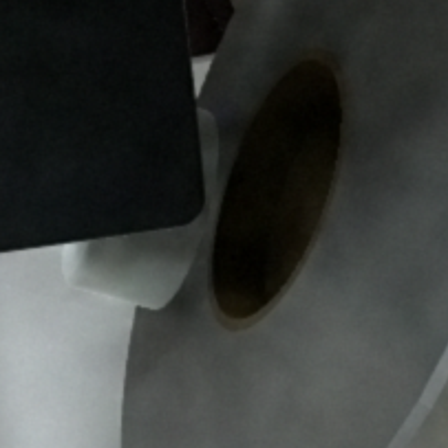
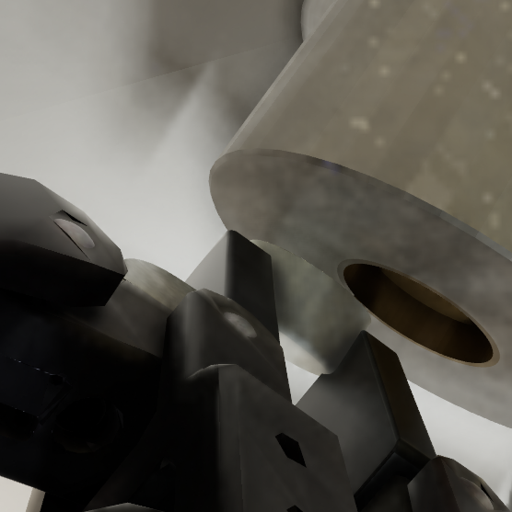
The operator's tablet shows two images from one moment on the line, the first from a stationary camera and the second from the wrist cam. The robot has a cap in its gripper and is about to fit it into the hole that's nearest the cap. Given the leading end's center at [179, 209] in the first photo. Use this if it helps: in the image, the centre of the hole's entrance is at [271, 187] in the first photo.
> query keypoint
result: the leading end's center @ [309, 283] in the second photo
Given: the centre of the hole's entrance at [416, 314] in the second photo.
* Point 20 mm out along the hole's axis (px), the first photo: [64, 116]
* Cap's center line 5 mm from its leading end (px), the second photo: [290, 310]
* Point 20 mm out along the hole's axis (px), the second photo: [345, 434]
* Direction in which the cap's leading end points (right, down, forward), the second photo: [0.53, -0.80, 0.30]
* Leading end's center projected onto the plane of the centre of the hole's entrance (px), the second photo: [319, 267]
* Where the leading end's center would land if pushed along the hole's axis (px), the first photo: [204, 218]
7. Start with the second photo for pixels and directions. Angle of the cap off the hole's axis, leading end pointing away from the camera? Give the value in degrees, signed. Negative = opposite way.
-3.4
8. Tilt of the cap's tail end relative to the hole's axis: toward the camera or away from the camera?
Away
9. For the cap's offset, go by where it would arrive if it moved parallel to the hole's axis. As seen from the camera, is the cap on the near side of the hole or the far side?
far
